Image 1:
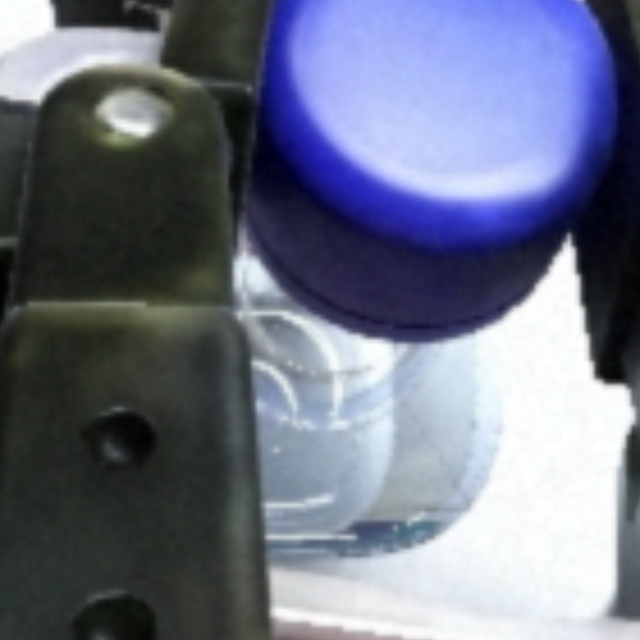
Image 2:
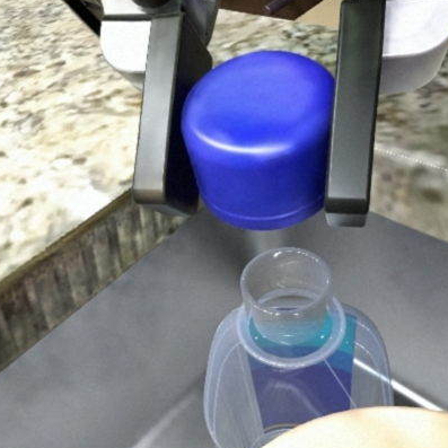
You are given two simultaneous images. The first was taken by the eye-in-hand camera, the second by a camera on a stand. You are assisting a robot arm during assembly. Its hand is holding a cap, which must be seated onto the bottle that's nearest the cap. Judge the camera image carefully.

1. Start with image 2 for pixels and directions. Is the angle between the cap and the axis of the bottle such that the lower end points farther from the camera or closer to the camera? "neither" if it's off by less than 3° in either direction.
farther
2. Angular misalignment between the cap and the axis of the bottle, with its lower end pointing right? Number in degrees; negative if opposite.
+1
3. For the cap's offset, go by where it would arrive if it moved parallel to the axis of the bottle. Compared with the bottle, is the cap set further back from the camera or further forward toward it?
Further forward
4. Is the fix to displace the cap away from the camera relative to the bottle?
Yes
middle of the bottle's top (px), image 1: (338, 275)
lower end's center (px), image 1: (401, 180)
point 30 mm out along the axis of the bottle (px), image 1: (373, 224)
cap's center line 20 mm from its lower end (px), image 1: (438, 73)
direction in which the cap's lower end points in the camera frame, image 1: [-0.11, 0.55, 0.83]
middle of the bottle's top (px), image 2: (285, 279)
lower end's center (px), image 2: (267, 173)
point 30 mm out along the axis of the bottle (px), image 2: (277, 195)
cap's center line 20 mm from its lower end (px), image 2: (257, 103)
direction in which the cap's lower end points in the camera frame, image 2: [0.23, 0.52, 0.82]
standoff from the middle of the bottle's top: 38 mm
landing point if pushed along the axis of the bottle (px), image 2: (280, 286)
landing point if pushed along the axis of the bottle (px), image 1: (351, 255)
